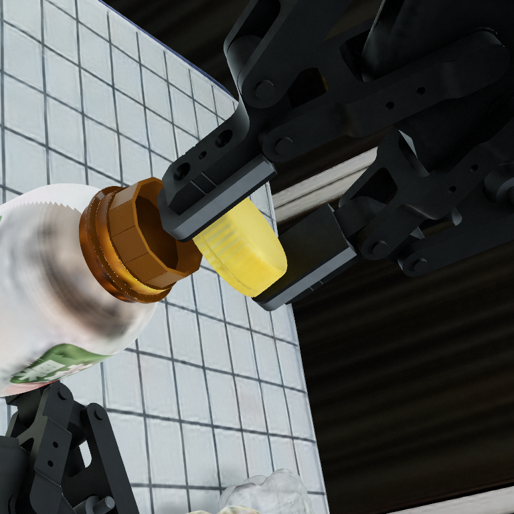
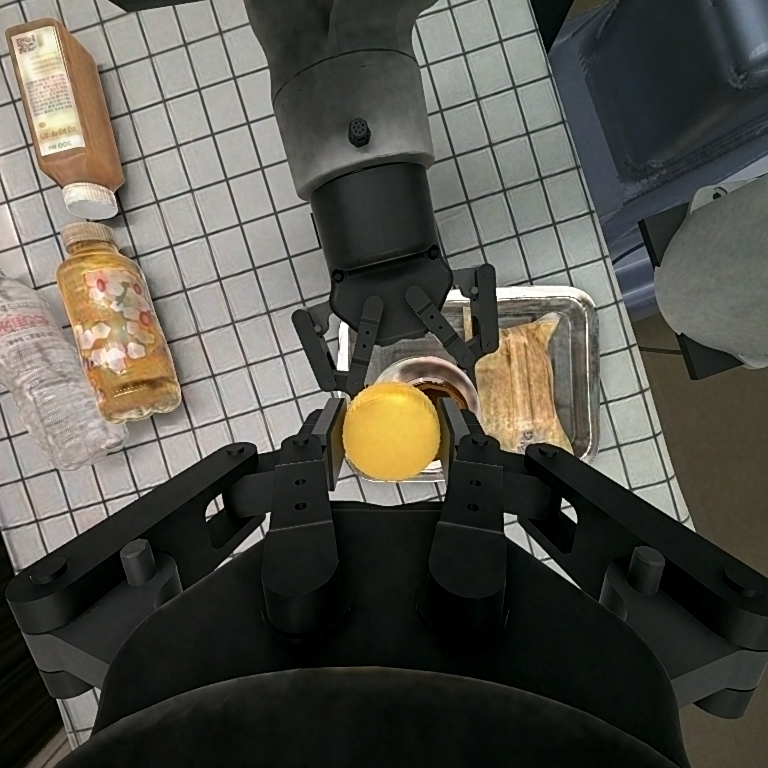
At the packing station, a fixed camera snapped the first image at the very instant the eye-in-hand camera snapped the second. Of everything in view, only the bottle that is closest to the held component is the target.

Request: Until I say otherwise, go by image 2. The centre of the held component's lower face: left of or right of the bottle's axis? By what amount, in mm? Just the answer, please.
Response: left, 17.4 mm
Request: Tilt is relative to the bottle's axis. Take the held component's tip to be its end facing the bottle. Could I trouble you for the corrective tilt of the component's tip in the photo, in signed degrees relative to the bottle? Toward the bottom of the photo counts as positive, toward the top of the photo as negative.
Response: +18°
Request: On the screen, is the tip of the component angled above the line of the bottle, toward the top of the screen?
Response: Yes
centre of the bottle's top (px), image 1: (169, 226)
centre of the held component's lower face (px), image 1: (220, 247)
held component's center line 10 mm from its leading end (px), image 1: (243, 229)
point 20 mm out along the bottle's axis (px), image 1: (219, 202)
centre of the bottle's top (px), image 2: (430, 423)
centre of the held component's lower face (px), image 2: (391, 425)
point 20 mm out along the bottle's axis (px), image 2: (436, 430)
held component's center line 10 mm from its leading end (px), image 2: (391, 436)
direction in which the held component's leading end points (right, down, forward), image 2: [0.03, -0.34, 0.94]
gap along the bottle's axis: 6.7 mm
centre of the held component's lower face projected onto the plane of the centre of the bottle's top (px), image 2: (391, 422)
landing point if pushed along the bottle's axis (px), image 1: (204, 254)
